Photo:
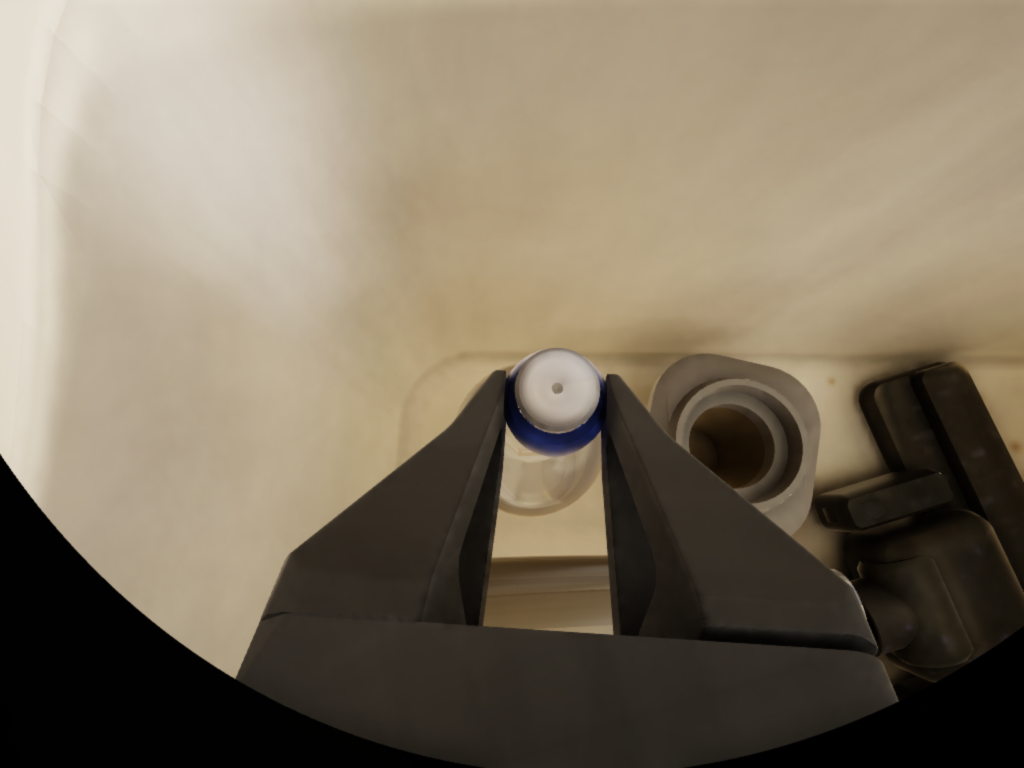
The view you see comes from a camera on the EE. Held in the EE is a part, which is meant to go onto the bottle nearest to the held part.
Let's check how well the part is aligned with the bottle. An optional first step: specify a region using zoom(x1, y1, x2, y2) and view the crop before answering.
zoom(410, 280, 630, 500)
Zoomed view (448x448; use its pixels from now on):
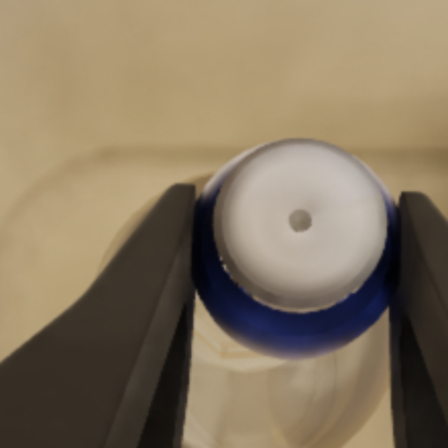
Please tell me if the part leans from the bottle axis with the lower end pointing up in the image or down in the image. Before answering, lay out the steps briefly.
Lower end at (292, 260)
30 mm back along its center line: (300, 220)
If it were straight, that would be at (307, 212)
The difference has a component of 8.4 px down in the image
At about 9.32 px/mm, that's 8.4 / 9.32 = 0.9 mm
Its top leans asin(0.9 / 30) = 2° that way, so its lower end points up in the image
Answer: up
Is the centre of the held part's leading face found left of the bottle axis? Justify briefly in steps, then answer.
Lower end at (292, 260), bottle at (246, 278)
Gap along the axis ≈ 5.1 mm
Pushed straight on, it lands at (290, 266)
Its miss has a component of 44.2 px right
Scale that way ≈ 7.29 px/mm
Offset = 44.2 / 7.29 = 6.1 mm
Answer: no
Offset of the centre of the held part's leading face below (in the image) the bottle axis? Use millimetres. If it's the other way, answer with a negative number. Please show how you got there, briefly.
Lower end at (292, 260), bottle at (246, 278)
Gap along the axis ≈ 5.1 mm
Pushed straight on, it lands at (290, 266)
Its miss has a component of 11.6 px up in the image
Scale that way ≈ 7.21 px/mm
Offset = 11.6 / 7.21 = 1.6 mm
Answer: -1.6
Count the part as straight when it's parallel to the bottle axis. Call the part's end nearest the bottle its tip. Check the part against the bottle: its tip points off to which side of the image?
Right
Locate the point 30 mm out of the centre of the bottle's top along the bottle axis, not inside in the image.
(249, 236)
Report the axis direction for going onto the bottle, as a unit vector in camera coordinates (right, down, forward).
[0.03, 0.21, 0.98]
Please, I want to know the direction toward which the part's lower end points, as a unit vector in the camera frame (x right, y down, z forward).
[0.05, 0.18, 0.98]
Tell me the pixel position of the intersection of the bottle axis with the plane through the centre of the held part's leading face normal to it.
(247, 272)
